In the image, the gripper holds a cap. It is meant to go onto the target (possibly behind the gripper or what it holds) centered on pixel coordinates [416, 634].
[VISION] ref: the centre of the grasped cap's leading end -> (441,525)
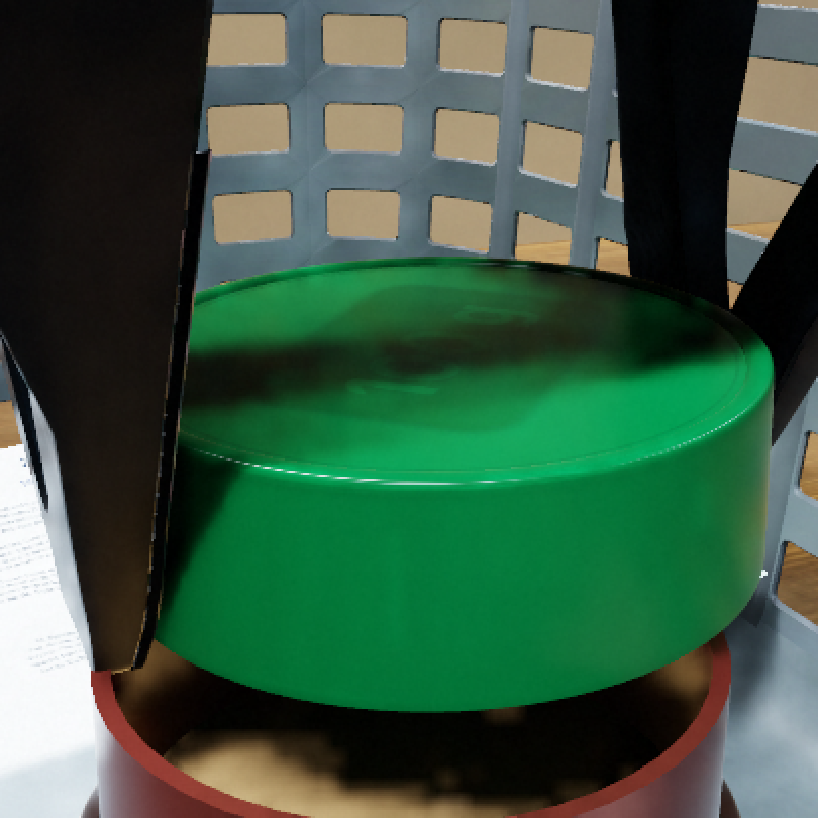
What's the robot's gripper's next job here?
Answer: Move the cap 2.3 mm left and 16.1 mm towards the camera. Then push it straight on.
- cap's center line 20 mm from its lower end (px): (439,346)
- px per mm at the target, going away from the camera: 5.4
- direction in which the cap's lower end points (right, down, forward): [-0.01, 0.95, 0.32]
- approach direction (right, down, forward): [-0.03, 0.96, 0.29]
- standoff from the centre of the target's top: 3.6 mm
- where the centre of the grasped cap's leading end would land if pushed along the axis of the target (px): (440,556)
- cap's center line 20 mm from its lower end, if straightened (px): (444,344)
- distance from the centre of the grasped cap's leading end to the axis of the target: 16.3 mm
